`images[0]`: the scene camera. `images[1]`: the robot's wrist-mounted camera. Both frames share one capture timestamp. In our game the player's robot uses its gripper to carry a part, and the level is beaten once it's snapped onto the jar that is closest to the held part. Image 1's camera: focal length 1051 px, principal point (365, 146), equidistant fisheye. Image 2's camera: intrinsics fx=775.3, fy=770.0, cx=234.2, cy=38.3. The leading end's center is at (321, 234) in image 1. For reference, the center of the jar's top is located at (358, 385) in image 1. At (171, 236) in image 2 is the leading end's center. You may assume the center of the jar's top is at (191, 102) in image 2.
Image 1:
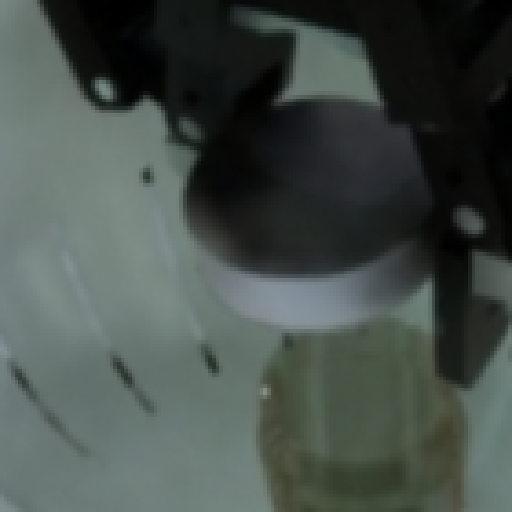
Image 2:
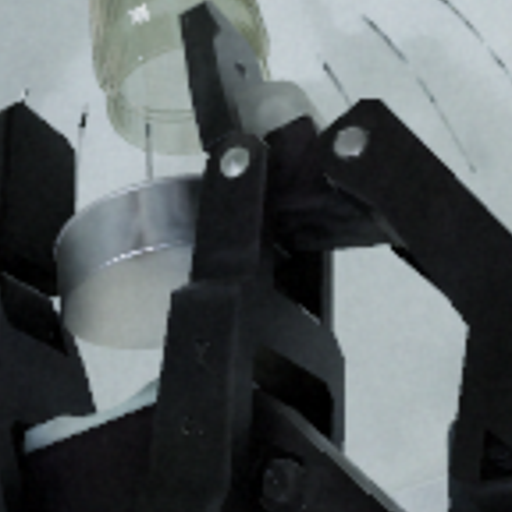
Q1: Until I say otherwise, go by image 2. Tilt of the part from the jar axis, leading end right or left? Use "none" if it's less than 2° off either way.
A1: none

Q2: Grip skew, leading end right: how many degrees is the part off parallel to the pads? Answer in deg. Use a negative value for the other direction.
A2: -1

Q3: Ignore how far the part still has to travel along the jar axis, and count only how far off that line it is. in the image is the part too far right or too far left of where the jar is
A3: too far left

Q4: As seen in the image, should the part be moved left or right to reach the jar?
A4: Right

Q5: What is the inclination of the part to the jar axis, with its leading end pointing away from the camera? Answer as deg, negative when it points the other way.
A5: -4

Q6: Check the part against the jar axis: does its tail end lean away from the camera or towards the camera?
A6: away
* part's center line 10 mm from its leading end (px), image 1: (313, 194)
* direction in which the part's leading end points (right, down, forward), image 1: [0.10, 0.74, 0.67]
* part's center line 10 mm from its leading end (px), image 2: (178, 283)
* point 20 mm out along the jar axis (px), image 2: (205, 172)
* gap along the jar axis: 34 mm
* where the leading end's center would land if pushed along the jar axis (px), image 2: (152, 109)
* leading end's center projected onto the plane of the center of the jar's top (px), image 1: (334, 356)
